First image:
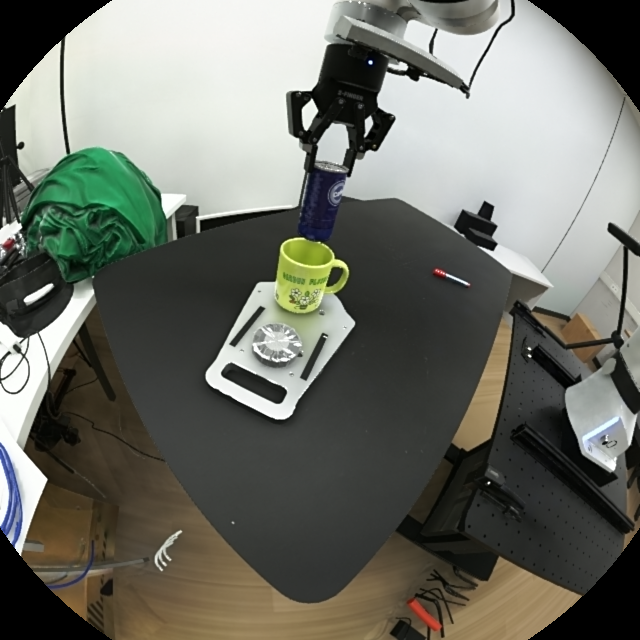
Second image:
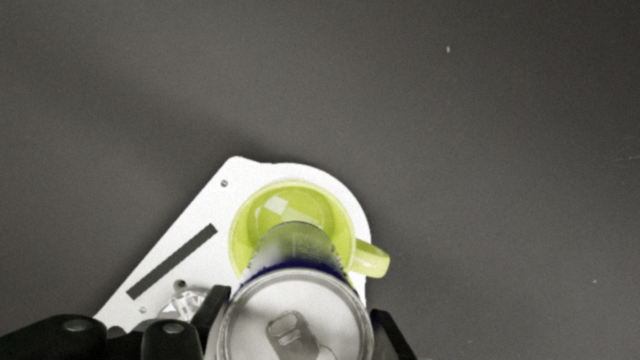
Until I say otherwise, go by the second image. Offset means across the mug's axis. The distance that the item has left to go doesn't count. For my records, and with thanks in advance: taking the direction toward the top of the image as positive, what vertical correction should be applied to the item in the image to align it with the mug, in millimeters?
+3.8 mm
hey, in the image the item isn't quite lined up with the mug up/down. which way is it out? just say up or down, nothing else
down
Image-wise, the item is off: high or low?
Low
